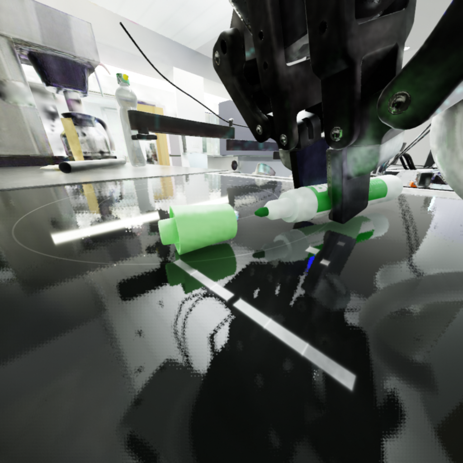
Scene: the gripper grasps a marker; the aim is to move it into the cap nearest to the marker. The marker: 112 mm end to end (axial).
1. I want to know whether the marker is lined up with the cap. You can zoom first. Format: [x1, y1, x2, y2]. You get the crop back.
[200, 170, 300, 270]
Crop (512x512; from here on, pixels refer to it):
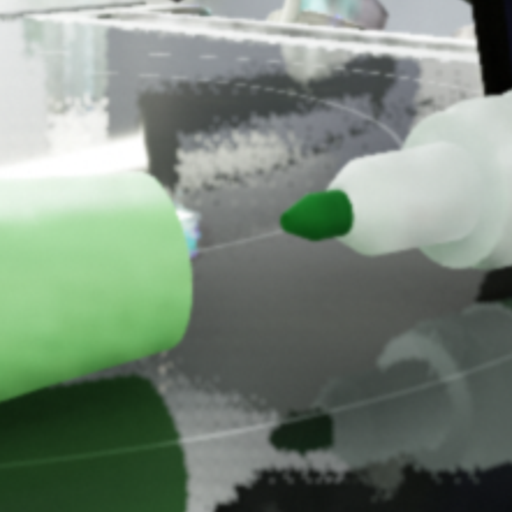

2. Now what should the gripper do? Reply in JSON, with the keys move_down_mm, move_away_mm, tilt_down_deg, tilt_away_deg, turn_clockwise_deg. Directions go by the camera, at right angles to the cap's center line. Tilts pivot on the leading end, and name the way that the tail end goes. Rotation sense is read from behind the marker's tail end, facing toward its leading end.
{"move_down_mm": 1.4, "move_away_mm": 1.3, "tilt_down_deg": 1, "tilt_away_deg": 0, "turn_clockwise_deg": 0}

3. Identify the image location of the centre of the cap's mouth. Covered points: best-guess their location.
[149, 261]

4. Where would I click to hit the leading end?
[284, 223]

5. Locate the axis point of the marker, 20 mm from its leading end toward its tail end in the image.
[454, 190]

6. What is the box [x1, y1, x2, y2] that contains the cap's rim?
[115, 180, 188, 341]

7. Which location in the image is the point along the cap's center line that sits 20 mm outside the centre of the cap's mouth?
[340, 228]

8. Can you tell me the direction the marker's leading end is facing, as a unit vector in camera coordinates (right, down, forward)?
[-0.89, 0.20, -0.41]

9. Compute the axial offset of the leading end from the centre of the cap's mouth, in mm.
13.1 mm

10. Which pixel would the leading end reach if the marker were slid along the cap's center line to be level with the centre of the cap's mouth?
[153, 244]
